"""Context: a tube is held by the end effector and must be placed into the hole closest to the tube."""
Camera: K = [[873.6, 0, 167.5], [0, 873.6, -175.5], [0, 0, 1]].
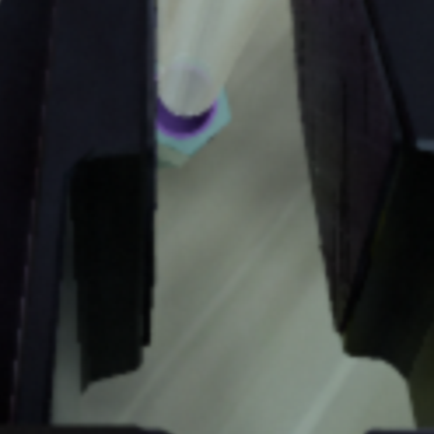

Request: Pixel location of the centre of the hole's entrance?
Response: (181, 100)
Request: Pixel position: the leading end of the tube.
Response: (187, 84)
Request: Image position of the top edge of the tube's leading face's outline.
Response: (187, 52)
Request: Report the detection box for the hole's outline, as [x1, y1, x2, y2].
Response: [150, 68, 212, 133]
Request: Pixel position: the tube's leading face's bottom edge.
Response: (188, 116)
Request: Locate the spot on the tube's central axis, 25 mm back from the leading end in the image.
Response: (193, 66)
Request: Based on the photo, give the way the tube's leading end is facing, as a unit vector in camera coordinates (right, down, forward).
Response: [-0.03, 0.42, 0.91]
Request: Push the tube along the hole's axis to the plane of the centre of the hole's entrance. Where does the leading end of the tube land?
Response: (183, 93)
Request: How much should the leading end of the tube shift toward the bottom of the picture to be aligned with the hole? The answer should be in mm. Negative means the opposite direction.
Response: 2
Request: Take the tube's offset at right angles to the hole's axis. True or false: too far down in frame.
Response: False
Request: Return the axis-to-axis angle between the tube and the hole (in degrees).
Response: 1
